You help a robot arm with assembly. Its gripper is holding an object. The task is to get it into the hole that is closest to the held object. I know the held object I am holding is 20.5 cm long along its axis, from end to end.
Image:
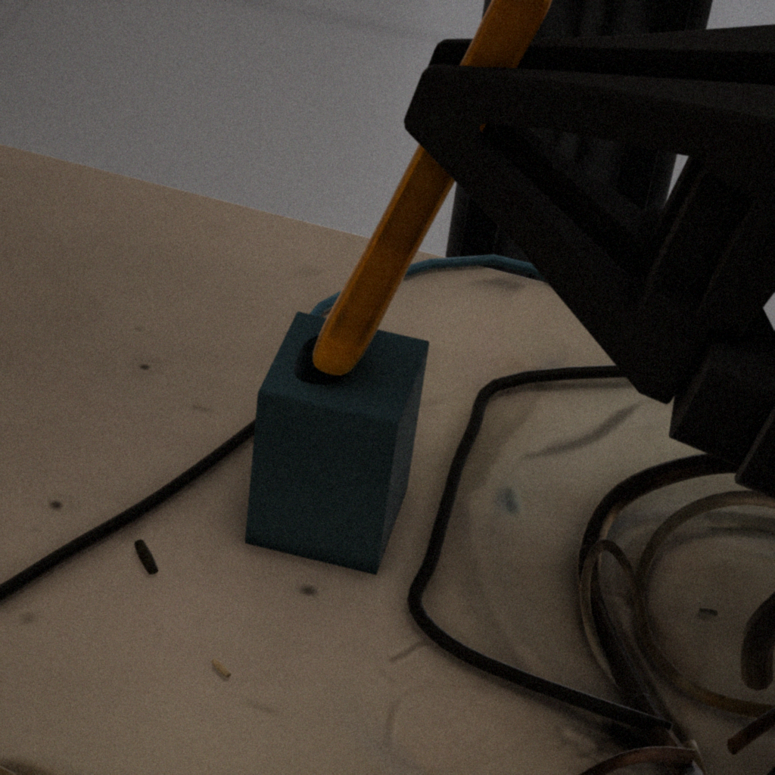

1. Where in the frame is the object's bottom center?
[329, 363]
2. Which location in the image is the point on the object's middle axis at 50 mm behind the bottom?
[422, 190]
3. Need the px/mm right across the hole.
4.3
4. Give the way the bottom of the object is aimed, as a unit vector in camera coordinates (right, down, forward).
[-0.41, 0.74, 0.54]
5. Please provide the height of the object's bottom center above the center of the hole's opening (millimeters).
1.3 mm
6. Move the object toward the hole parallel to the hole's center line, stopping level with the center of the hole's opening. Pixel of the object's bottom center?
[329, 367]
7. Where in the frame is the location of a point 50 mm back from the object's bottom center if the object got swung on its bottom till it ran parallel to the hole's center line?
[351, 175]
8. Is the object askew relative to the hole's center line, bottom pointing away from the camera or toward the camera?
Toward
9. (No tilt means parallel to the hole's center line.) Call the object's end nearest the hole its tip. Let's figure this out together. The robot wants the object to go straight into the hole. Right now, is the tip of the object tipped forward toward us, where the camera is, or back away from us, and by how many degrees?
Forward toward us, 2.1 degrees.
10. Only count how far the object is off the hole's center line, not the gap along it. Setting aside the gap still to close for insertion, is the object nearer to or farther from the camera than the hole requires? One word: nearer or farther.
nearer
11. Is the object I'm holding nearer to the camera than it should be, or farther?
It's nearer than it should be.
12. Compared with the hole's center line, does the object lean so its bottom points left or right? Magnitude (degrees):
Left, 18.2°
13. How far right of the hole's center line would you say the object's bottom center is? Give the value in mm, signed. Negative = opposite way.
1.3
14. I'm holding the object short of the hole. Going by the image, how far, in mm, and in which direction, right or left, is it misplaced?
1.3 mm, right
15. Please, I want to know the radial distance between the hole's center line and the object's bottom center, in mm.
3.2 mm
